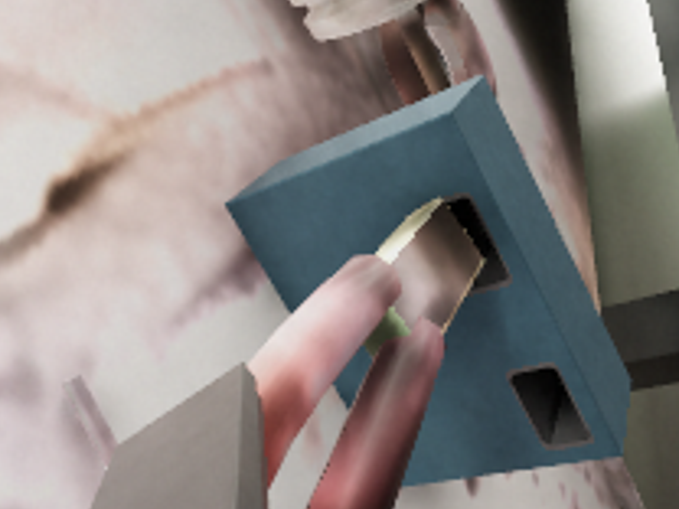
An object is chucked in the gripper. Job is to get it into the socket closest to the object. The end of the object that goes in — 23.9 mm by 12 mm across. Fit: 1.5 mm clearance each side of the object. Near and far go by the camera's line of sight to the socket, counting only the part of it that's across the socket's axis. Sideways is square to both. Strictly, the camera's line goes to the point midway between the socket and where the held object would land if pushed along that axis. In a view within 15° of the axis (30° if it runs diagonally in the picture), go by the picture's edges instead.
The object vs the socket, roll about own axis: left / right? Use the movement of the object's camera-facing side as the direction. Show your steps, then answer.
Across its leading end, its midline runs from (424, 204) to (468, 262)
Matched to the socket, that would run from (429, 202) to (462, 264)
So it's rolled about 11° left
So: left
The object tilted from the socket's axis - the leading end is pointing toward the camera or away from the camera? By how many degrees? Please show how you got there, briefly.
Leading end at (446, 233)
50 mm back along its center line: (391, 338)
If it were straight, that would be at (378, 342)
The difference has a component of 9.9 px toward the camera
At about 3.49 px/mm, that's 9.9 / 3.49 = 2.8 mm
Its rear end leans asin(2.8 / 50) = 3° that way, so its leading end points away from the camera
So: away, 3°
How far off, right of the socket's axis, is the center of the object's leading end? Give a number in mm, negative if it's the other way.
-6.3
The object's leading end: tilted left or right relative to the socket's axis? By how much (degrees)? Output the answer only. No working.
left, 2°
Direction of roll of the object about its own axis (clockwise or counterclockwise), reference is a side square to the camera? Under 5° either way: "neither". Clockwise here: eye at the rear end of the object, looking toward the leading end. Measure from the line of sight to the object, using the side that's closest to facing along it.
clockwise
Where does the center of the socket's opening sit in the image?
(465, 245)
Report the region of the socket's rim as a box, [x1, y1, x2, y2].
[421, 195, 510, 292]
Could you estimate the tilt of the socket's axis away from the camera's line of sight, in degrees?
34°
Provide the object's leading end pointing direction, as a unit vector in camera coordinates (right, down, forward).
[0.26, -0.37, 0.89]
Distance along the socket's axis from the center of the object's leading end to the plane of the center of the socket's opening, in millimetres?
0.7 mm
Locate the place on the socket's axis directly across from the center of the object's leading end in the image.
(465, 246)
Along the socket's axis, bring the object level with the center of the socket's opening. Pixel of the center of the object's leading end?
(447, 232)
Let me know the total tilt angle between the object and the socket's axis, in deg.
4°
